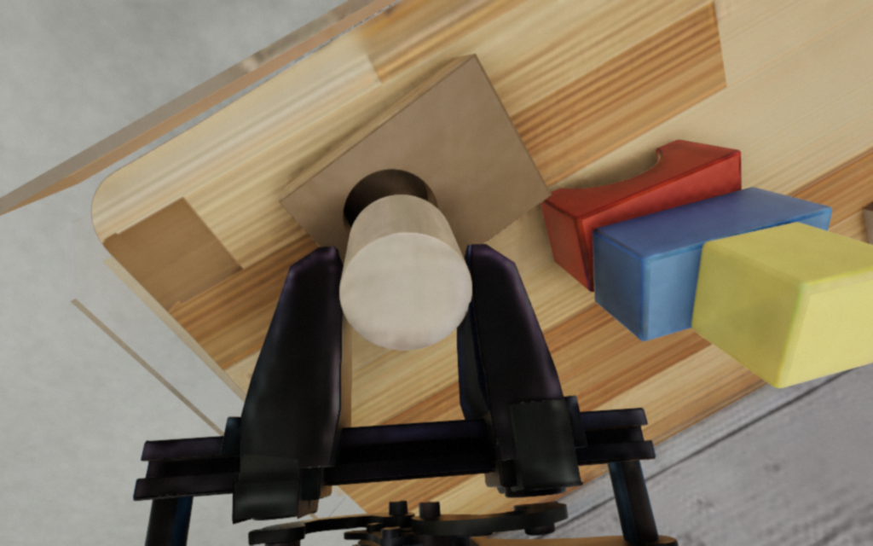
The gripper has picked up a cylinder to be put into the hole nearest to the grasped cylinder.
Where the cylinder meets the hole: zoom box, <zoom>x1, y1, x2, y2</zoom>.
<zoom>280, 100, 520, 340</zoom>
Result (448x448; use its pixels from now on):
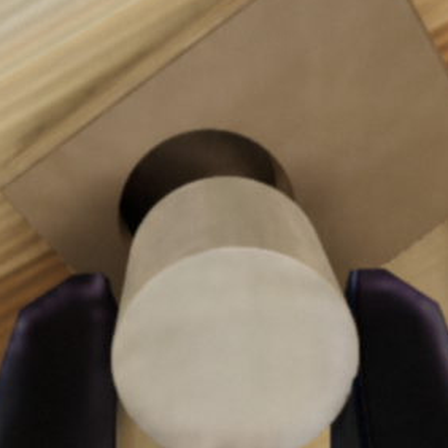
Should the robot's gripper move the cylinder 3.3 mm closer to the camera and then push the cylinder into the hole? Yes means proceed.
No. Tilt the cylinder's back end 5.4° right, pivoting on its leading end. Then make that move, and push it straight in.
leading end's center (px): (226, 269)
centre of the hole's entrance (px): (209, 219)
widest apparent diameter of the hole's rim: 179 px
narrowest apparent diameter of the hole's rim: 172 px
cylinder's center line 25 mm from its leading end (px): (235, 345)
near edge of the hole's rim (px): (176, 135)
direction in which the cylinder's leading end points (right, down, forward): [-0.11, -0.42, 0.90]
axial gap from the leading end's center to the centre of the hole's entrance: 15.0 mm
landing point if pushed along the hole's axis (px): (214, 238)
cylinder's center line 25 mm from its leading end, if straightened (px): (255, 341)
